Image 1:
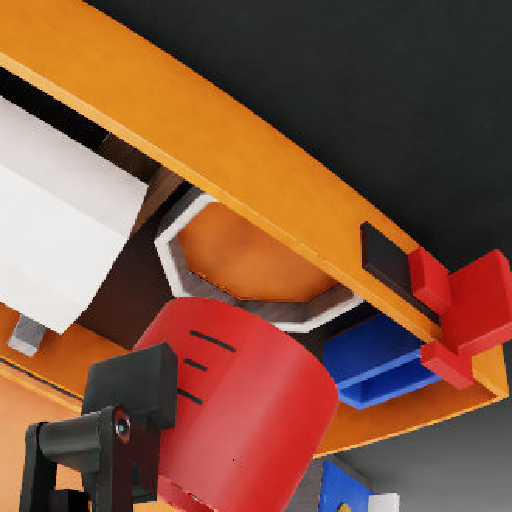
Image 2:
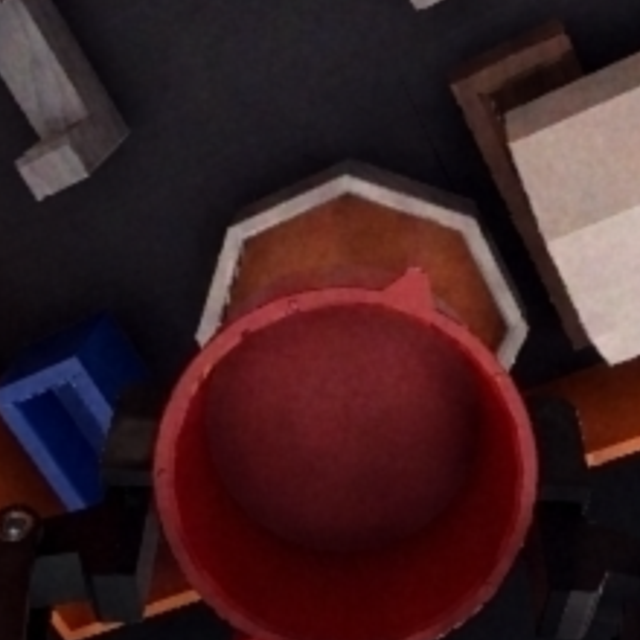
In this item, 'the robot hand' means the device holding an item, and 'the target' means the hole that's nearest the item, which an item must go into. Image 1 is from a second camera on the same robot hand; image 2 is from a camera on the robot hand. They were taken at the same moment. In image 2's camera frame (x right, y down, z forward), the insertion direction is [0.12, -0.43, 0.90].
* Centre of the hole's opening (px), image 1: (262, 273)
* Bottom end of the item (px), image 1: (247, 363)
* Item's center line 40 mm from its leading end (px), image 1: (168, 486)
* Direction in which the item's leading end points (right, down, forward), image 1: [0.53, -0.69, 0.49]
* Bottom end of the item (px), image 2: (342, 414)
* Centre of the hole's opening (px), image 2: (358, 335)
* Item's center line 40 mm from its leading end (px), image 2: (344, 474)
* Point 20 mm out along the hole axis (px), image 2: (349, 382)
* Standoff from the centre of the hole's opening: 33 mm
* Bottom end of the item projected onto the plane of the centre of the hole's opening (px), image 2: (358, 333)
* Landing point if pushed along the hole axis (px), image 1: (261, 273)

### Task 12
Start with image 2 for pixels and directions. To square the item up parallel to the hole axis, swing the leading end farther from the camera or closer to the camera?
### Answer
Closer

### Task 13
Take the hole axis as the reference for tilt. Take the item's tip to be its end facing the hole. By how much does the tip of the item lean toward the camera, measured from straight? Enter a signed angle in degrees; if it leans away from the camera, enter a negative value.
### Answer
-20.2°

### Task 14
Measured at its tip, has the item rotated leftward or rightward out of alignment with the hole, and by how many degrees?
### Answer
Leftward, 2.7°
